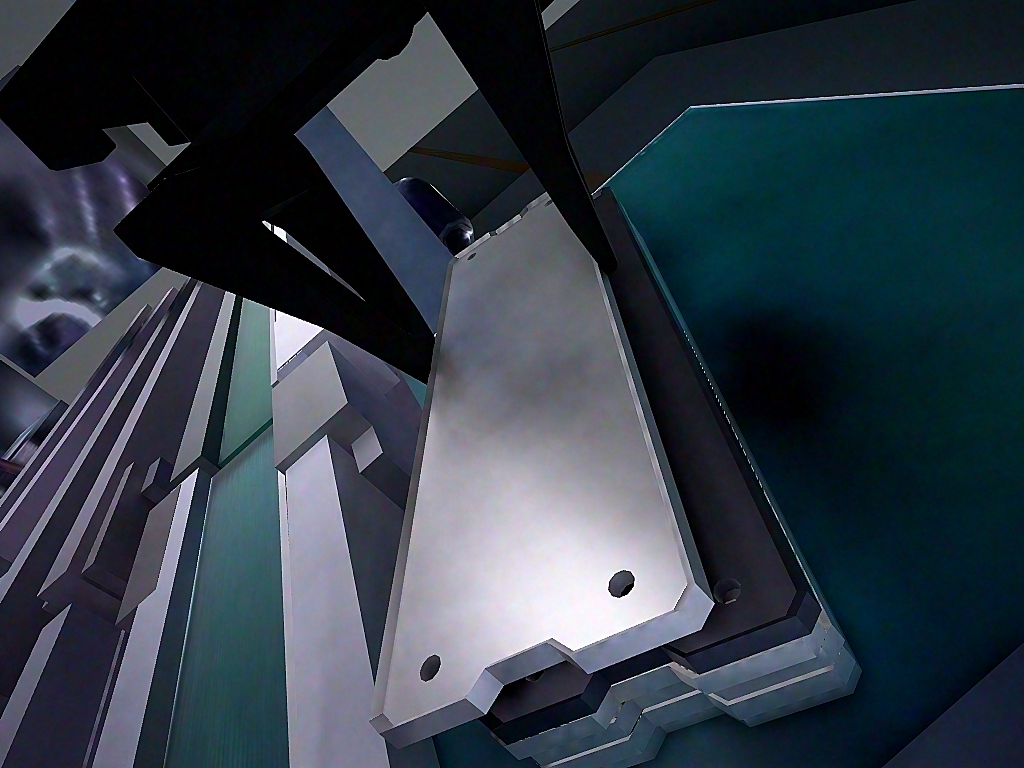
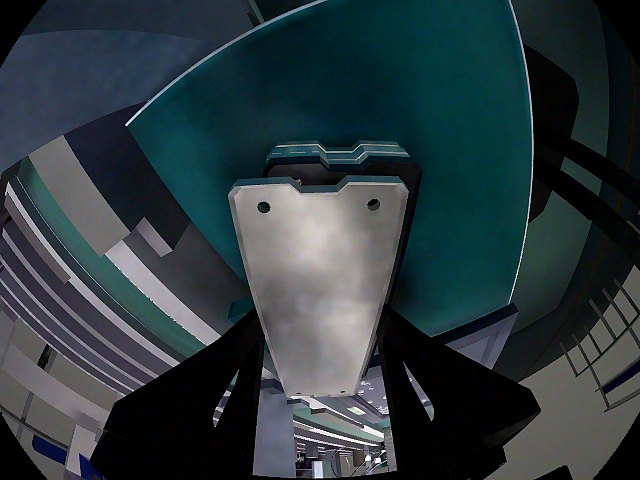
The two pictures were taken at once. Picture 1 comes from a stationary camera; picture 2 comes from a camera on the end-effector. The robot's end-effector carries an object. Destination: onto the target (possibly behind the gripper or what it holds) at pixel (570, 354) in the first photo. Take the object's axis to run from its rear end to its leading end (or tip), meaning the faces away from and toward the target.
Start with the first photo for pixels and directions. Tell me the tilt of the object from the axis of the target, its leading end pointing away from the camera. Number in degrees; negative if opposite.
-1.1
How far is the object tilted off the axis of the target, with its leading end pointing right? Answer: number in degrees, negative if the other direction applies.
0.4
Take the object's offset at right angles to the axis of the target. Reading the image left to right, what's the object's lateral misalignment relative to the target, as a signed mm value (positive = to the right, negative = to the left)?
-9.6 mm
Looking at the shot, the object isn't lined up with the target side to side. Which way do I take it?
Right
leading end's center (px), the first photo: (520, 355)
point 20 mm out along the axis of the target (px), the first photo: (524, 294)
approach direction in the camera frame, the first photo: [0.57, 0.66, 0.48]
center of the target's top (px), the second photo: (337, 321)
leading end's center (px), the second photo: (320, 338)
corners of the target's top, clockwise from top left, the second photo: (260, 161), (424, 161), (365, 376), (298, 380)
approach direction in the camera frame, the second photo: [-0.05, -0.60, 0.80]
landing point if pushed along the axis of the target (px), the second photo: (319, 324)
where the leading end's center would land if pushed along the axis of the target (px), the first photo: (539, 378)
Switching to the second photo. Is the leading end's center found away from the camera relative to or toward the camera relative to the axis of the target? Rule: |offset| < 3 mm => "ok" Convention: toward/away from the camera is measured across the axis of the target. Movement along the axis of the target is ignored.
ok
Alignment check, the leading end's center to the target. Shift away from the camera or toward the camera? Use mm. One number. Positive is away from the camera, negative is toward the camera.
-1.9
